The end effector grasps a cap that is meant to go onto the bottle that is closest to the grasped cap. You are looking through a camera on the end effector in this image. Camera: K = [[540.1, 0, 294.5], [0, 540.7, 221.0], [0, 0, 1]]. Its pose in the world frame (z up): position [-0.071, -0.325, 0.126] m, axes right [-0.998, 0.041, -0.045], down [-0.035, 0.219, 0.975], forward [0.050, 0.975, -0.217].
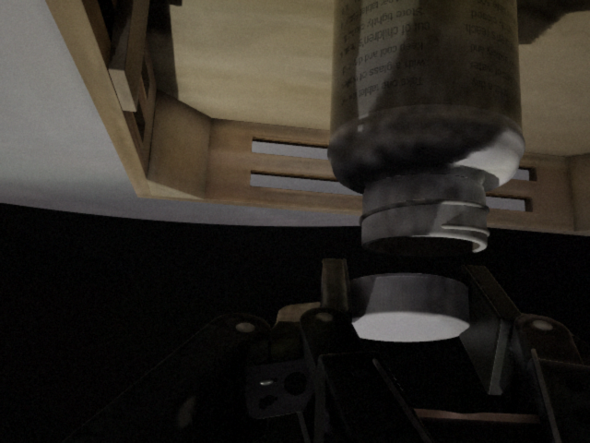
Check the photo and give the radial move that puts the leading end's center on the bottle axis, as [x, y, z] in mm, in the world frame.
[-3.6, -15.9, 0.0]

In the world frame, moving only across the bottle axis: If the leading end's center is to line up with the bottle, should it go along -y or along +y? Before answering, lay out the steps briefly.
Move right ≈ 6.2 mm, along [-0.99, -0.17, 0.00]
Move to the far side ≈ -15.1 mm, along [-0.17, 0.99, 0.00]
y: 6.2 × -0.17 + -15.1 × 0.99 = -16.0 mm
=> -y

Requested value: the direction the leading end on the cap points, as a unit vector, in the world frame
[0.00, 0.19, -0.98]

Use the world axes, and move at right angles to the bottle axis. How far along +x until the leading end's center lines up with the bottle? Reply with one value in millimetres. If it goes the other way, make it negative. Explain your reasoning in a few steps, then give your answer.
Move right ≈ 6.2 mm, along [-0.99, -0.17, 0.00]
Move to the far side ≈ -15.1 mm, along [-0.17, 0.99, 0.00]
x: 6.2 × -0.99 + -15.1 × -0.17 = -3.6 mm
=> -3.6

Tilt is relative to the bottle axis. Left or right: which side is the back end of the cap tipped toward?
Right

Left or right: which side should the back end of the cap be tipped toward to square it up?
Left

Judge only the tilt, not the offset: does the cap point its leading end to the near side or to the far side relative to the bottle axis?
far side

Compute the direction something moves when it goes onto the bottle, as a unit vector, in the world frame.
[0.00, 0.00, -1.00]

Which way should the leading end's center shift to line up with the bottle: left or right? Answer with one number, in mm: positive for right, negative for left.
6.2

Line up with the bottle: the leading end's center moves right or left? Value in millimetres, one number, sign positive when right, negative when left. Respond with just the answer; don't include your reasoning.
6.2

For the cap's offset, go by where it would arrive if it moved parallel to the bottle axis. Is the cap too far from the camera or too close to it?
Too far from the camera, by 15.1 mm.

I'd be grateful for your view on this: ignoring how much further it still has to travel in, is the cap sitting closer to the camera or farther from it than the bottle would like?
farther

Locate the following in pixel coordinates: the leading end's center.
[401, 292]

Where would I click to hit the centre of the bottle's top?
[422, 247]

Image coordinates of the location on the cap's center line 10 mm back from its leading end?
[402, 324]

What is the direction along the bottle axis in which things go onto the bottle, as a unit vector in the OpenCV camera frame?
[0.05, -0.98, 0.22]

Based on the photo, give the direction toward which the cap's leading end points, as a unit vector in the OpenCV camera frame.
[0.05, -0.92, 0.39]

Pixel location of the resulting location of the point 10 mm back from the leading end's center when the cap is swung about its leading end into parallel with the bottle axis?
[401, 325]

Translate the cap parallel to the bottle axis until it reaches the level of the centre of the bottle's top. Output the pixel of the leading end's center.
[401, 255]
